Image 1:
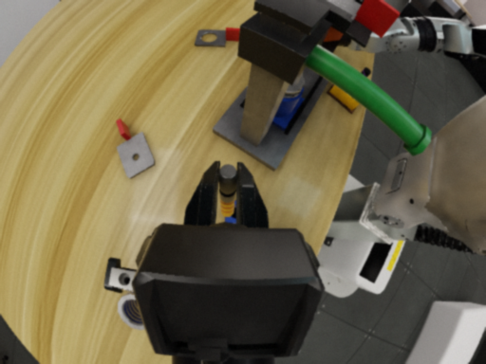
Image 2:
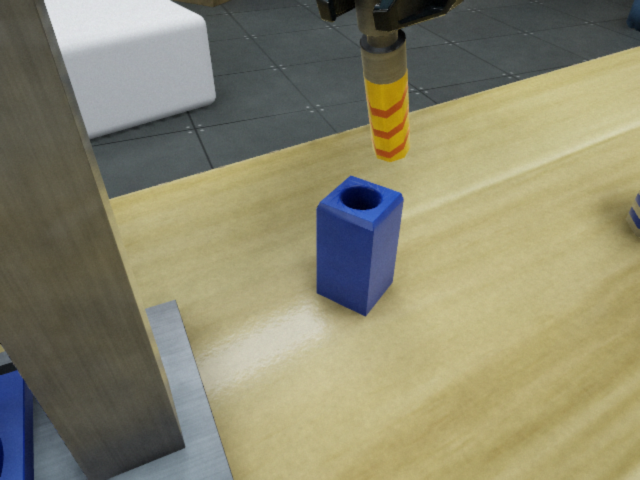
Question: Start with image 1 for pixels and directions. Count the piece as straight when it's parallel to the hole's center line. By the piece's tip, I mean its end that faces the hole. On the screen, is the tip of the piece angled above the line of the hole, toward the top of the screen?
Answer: No

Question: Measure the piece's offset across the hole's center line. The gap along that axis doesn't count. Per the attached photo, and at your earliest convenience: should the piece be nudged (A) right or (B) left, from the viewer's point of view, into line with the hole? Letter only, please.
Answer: A

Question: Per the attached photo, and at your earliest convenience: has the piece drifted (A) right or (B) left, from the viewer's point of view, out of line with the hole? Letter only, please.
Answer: B
